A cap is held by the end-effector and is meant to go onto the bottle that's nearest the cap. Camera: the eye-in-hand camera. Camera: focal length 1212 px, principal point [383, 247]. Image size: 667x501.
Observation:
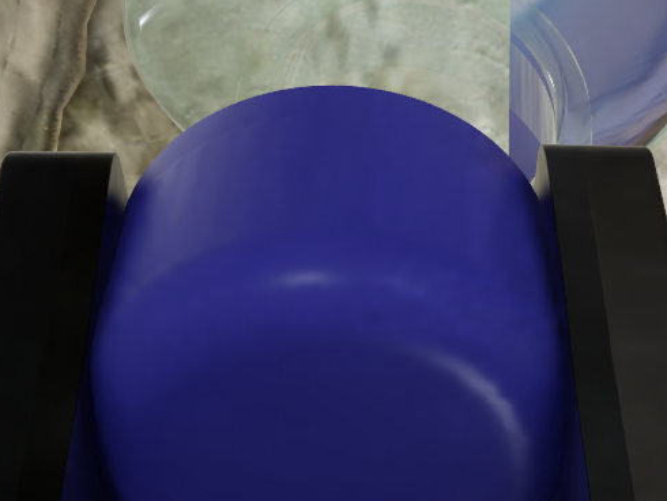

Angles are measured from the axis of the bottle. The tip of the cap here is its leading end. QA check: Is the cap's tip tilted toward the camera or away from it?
The tip is tilted 3° toward the camera.

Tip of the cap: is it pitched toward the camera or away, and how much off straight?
Toward, 3°

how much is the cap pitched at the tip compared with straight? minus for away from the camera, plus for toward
+3°

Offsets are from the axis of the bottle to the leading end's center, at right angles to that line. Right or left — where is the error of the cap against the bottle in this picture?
Left

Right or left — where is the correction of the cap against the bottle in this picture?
Right

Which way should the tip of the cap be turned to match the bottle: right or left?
Right

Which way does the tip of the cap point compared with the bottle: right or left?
Left
